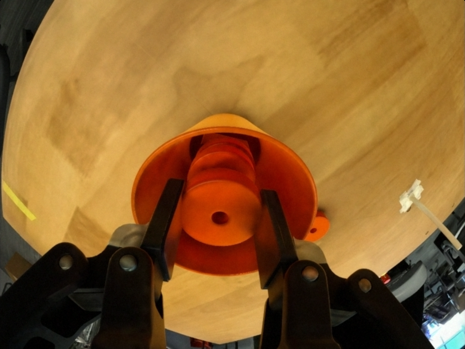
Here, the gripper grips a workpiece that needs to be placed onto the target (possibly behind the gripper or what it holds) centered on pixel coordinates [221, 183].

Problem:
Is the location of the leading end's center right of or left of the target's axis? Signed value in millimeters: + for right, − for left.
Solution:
0
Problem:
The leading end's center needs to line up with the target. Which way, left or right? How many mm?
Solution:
0 mm
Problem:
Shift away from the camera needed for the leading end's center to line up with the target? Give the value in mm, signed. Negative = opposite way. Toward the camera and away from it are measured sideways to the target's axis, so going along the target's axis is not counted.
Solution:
0
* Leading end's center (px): [220, 203]
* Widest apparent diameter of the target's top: 69 px
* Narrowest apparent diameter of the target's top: 60 px
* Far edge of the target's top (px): [220, 211]
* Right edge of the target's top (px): [256, 185]
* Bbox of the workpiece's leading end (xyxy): [180, 167, 260, 231]
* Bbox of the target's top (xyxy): [186, 151, 256, 211]
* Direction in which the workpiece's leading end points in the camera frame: [-0.02, -0.49, 0.87]
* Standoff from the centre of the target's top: 17 mm
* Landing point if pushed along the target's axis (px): [221, 183]
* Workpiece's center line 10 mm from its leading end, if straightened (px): [219, 217]
